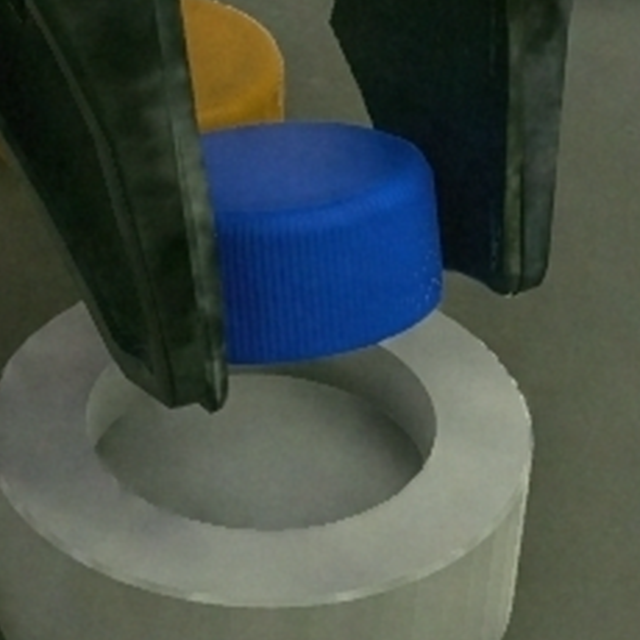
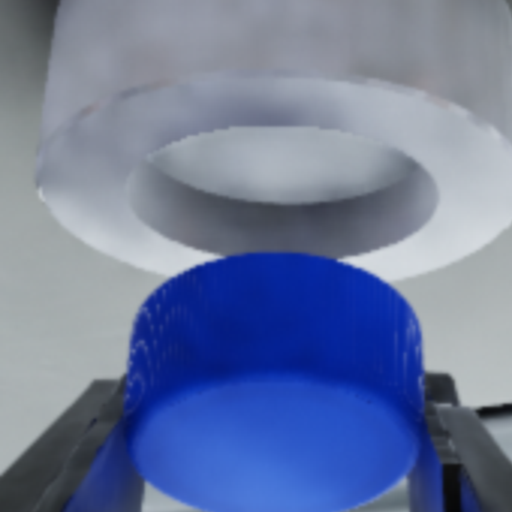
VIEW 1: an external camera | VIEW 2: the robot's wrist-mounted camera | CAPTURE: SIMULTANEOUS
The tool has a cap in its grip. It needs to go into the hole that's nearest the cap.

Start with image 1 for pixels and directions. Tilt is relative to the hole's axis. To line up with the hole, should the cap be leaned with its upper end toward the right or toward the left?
Its upper end should be leaned toward the right.

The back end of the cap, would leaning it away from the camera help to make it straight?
No

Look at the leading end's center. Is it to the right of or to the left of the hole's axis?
Right

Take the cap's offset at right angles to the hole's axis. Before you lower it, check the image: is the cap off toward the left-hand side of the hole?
No
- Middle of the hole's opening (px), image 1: [262, 414]
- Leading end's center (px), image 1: [280, 299]
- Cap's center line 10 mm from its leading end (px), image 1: [271, 200]
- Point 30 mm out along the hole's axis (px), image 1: [275, 158]
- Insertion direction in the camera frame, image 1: [-0.08, 0.84, 0.54]
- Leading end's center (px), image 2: [277, 343]
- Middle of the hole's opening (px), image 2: [283, 201]
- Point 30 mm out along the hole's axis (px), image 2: [275, 471]
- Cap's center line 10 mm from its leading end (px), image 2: [275, 425]
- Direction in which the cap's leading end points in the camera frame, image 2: [-0.03, -0.70, 0.71]
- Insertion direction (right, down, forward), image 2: [-0.01, -0.87, 0.50]
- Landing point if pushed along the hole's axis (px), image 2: [281, 211]
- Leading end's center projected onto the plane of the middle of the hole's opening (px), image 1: [273, 429]

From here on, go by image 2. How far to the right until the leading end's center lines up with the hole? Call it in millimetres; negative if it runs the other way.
0
